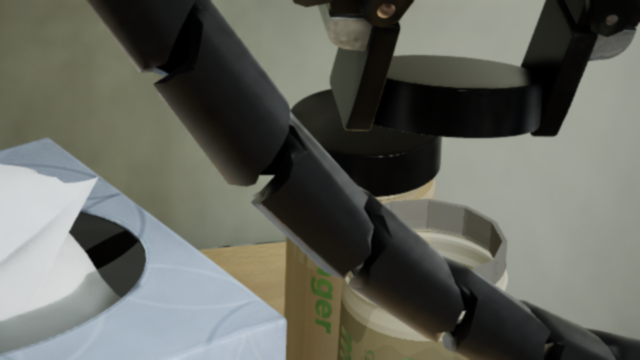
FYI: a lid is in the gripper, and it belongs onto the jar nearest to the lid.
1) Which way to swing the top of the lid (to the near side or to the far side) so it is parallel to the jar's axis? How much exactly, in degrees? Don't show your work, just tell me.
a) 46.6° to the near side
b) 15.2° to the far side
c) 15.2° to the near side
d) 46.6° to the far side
c

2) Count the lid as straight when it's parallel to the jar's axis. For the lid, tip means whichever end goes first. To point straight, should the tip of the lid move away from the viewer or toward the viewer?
away

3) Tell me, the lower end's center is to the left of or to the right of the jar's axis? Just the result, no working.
right

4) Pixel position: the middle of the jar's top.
(428, 236)

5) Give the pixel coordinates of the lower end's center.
(447, 118)

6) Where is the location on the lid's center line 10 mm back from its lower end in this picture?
(450, 82)

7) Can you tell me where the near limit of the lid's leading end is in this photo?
(446, 137)

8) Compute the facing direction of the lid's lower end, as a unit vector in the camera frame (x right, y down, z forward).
[-0.06, 0.97, 0.23]

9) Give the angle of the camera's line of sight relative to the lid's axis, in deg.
78.6°

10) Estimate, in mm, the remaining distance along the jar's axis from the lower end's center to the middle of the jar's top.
37.9 mm

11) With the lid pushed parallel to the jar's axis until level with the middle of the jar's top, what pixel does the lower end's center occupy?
(438, 238)
